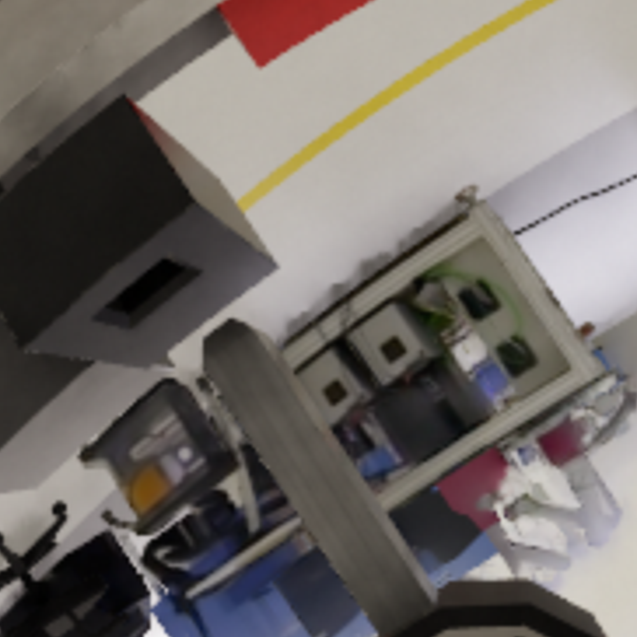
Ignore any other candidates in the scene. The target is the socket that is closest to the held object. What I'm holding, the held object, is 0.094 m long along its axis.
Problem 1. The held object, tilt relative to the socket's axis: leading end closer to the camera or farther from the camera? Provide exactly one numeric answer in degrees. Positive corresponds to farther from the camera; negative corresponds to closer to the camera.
0
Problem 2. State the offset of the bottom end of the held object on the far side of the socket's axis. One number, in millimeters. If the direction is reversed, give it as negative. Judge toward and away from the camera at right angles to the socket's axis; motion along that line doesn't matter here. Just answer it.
9
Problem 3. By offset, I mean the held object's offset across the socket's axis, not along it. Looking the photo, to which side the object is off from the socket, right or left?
Right
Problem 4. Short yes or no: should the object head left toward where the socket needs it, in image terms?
Yes
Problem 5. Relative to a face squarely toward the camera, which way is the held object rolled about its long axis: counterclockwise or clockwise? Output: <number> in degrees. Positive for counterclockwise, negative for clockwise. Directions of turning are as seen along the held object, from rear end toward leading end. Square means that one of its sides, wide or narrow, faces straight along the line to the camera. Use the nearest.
12
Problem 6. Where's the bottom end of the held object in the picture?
(222, 328)
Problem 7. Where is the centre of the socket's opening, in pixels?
(148, 293)
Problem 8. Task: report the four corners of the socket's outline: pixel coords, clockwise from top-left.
(94, 317), (167, 256), (199, 273), (131, 327)
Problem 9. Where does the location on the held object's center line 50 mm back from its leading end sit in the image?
(410, 614)
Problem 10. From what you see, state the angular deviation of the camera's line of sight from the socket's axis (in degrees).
68 degrees
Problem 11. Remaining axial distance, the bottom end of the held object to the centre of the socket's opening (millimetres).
8 mm
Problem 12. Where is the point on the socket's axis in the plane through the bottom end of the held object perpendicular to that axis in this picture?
(177, 338)
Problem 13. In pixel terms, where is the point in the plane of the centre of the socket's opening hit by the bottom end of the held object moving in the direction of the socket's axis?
(194, 287)
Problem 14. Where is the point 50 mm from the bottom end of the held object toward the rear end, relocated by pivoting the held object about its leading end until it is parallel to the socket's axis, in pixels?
(414, 612)
